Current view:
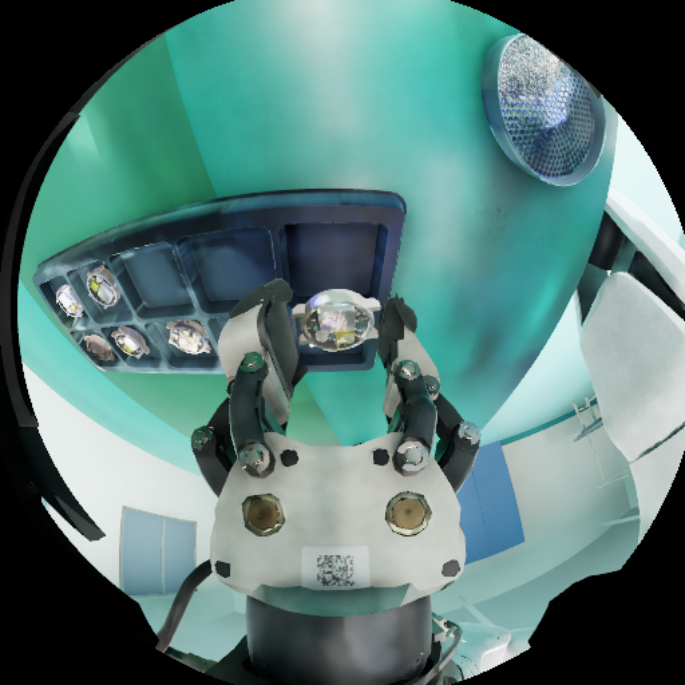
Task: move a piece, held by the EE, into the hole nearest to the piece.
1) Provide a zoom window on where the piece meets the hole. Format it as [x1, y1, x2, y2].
[240, 180, 460, 400]
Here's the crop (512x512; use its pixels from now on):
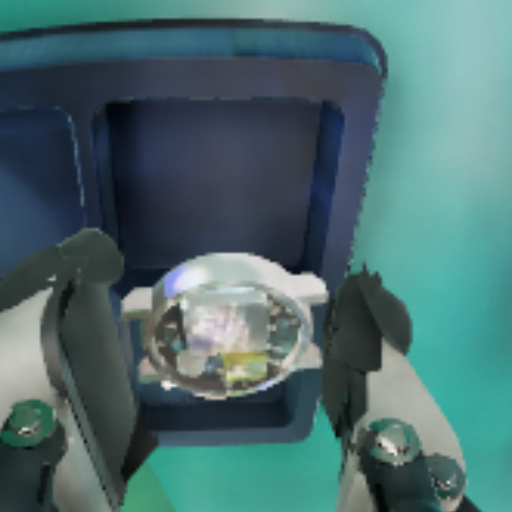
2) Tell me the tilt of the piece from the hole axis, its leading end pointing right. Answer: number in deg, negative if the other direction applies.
+0.4
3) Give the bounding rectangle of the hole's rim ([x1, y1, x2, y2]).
[90, 102, 345, 300]
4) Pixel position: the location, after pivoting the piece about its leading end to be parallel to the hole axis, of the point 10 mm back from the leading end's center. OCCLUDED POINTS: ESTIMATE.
[228, 345]
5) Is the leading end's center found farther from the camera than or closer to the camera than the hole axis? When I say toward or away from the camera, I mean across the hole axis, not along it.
farther
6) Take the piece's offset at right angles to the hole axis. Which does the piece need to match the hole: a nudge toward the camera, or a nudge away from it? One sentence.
It needs a nudge toward the camera.
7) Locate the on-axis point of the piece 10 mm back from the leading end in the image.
[227, 345]
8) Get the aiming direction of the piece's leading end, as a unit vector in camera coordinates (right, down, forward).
[-0.07, -0.76, 0.65]
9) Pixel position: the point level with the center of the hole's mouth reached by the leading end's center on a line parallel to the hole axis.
[217, 222]
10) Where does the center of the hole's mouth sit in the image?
[217, 207]
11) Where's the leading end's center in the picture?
[225, 313]
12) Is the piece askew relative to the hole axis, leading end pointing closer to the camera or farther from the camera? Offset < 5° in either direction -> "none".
none
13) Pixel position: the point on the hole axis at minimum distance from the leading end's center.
[225, 296]
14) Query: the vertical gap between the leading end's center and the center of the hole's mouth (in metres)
0.037
